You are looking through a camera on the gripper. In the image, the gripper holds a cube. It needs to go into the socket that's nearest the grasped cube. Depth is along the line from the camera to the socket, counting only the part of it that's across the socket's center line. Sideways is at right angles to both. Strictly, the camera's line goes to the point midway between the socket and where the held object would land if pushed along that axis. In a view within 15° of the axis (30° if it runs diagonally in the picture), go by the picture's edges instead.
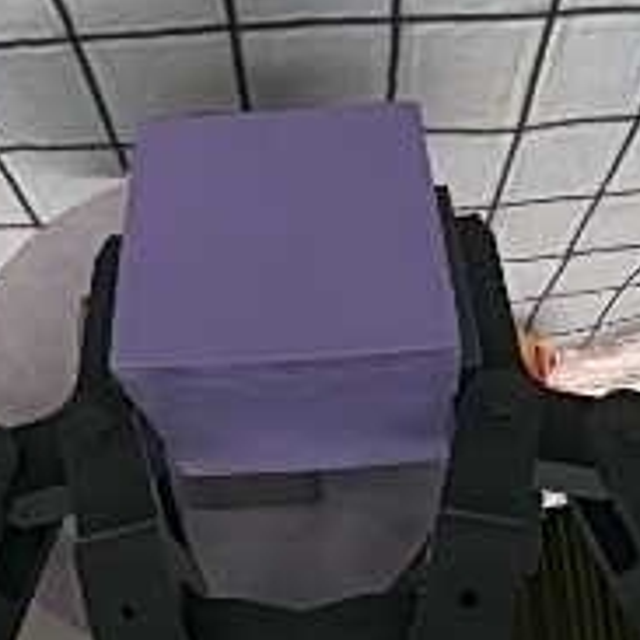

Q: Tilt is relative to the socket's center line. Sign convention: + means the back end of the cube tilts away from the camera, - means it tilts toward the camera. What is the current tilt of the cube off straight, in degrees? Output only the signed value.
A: +9

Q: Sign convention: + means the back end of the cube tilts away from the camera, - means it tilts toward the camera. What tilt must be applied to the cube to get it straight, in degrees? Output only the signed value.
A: -9

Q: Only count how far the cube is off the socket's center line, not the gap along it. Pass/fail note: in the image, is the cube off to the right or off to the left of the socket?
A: Off to the right

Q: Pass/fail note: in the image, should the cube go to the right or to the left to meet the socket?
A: To the left

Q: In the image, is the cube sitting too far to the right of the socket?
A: Yes
